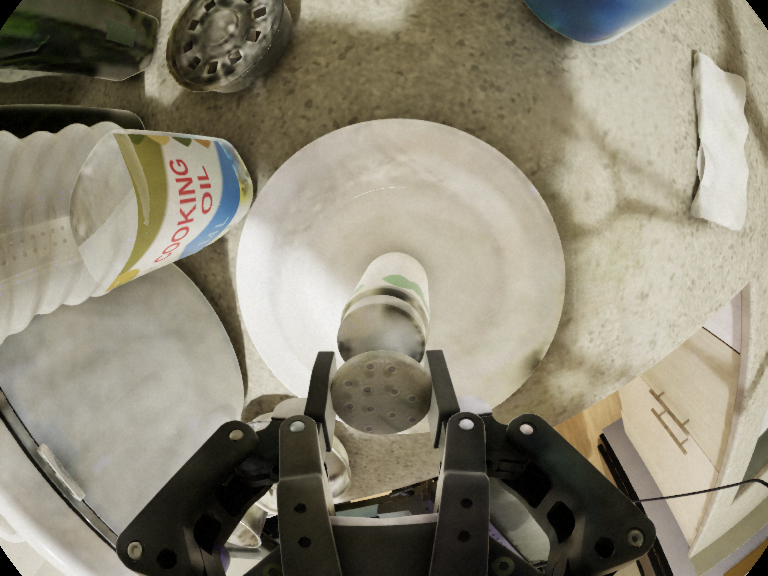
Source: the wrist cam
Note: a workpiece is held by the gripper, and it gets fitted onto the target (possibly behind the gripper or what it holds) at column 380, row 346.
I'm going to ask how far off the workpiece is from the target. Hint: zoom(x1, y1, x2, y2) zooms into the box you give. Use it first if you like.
zoom(330, 250, 540, 460)
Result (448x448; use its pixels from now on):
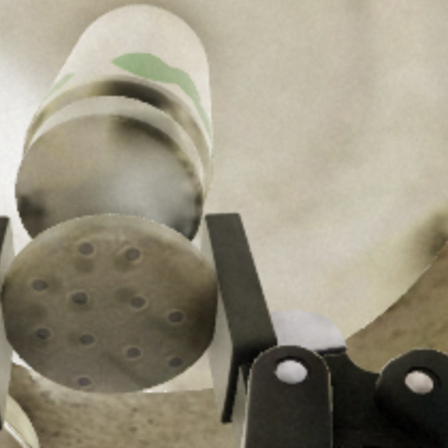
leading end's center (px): (110, 303)
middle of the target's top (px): (107, 205)
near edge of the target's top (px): (125, 117)
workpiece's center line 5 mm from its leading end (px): (110, 320)
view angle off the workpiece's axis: 39°
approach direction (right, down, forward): [0.11, -0.32, 0.94]
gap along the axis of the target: 28 mm
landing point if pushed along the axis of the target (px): (125, 224)

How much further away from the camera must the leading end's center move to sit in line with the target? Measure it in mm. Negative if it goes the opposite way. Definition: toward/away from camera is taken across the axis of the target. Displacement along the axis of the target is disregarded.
-4

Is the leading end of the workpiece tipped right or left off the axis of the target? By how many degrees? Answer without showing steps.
left, 7°
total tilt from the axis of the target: 7°
